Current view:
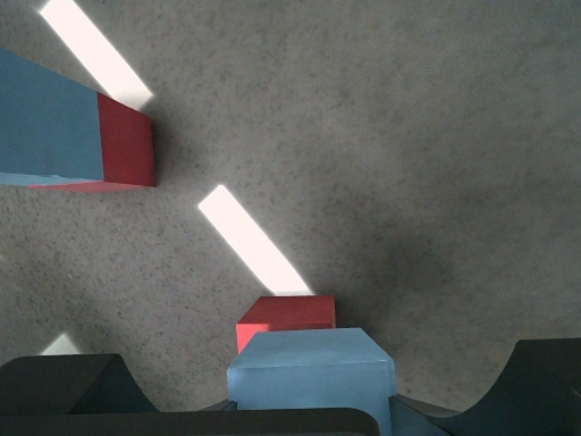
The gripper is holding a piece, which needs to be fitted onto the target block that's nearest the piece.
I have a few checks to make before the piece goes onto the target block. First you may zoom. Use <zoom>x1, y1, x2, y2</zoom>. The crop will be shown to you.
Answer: <zoom>190, 186, 440, 436</zoom>
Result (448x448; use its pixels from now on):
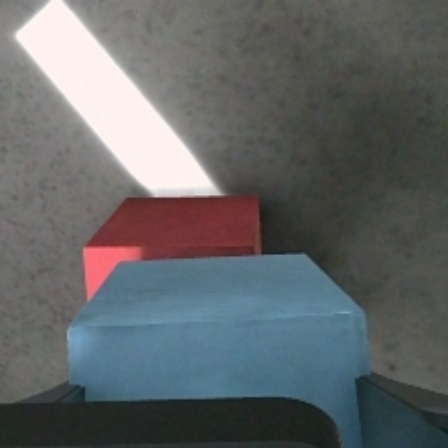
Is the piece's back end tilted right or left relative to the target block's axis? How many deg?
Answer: Right, 4 degrees
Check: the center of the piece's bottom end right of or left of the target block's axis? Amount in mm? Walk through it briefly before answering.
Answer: Leading end at [215, 357], target block at [172, 333]
Gap along the axis ≈ 13.4 mm
Pushed straight on, it lands at [218, 333]
Its miss has a component of 45.5 px right
Scale that way ≈ 2.95 px/mm
Offset = 45.5 / 2.95 = 15.4 mm
Final answer: Right, 15.4 mm
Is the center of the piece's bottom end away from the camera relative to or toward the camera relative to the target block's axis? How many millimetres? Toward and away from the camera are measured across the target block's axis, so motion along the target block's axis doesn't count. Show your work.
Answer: Leading end at [215, 357], target block at [172, 333]
Gap along the axis ≈ 13.4 mm
Pushed straight on, it lands at [218, 333]
Its miss has a component of 12.1 px toward the camera
Scale that way ≈ 2.82 px/mm
Offset = 12.1 / 2.82 = 4.3 mm
Final answer: Toward, 4.3 mm
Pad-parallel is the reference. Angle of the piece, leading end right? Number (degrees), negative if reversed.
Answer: -1
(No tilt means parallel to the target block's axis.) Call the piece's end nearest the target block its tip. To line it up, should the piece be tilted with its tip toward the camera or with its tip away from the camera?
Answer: Tilt it 12° with its tip toward the camera.
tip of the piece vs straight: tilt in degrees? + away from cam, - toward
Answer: +12°
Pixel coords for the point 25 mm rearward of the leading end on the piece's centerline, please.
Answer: [218, 393]
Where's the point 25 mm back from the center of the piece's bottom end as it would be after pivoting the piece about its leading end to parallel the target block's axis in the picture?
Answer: [207, 412]
